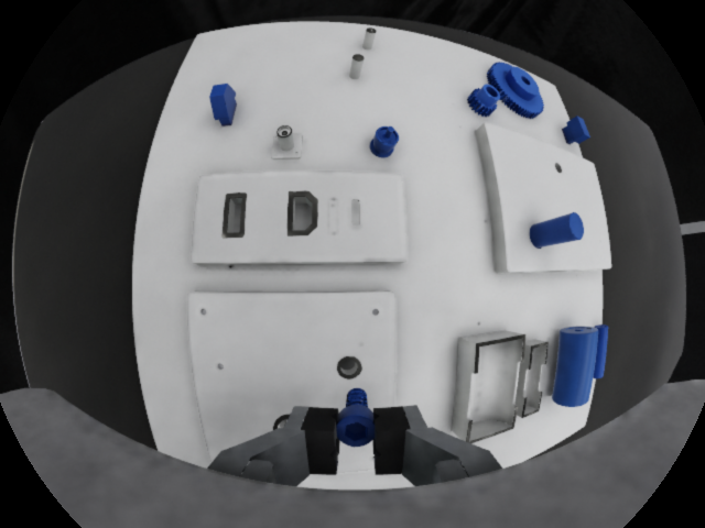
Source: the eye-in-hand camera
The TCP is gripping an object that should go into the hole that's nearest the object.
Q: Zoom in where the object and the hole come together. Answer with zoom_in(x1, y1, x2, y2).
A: zoom_in(270, 340, 390, 460)
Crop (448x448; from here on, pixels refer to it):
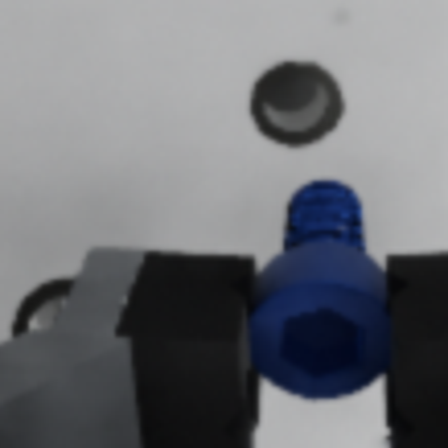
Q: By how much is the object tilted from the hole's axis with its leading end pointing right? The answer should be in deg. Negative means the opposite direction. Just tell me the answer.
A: 9
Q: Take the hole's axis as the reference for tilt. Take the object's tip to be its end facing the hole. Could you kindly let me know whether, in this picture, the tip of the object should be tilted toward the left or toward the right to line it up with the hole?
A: The tip should be tilted toward the left.
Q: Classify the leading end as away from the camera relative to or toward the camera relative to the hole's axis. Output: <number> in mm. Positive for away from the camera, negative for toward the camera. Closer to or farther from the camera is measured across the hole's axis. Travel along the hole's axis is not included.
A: 3.6
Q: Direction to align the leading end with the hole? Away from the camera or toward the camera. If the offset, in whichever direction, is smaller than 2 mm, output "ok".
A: toward
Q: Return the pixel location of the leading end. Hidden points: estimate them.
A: (324, 210)
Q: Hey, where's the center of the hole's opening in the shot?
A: (296, 104)
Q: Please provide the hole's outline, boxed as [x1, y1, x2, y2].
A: [264, 74, 328, 134]
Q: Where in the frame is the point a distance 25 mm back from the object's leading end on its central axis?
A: (321, 322)
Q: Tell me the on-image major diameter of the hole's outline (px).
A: 64 px
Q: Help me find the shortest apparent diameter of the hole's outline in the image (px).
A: 59 px
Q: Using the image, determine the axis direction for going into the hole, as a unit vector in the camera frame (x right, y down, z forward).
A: [-0.13, 0.09, 0.99]
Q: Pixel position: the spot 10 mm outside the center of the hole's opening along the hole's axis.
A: (305, 127)
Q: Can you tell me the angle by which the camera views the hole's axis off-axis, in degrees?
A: 19°
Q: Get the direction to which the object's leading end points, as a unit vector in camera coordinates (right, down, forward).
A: [0.03, 0.08, 1.00]
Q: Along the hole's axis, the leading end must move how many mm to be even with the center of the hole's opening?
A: 28.2 mm
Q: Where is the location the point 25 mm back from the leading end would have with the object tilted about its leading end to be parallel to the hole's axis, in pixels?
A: (365, 318)
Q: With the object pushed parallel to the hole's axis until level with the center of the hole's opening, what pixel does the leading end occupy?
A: (295, 130)
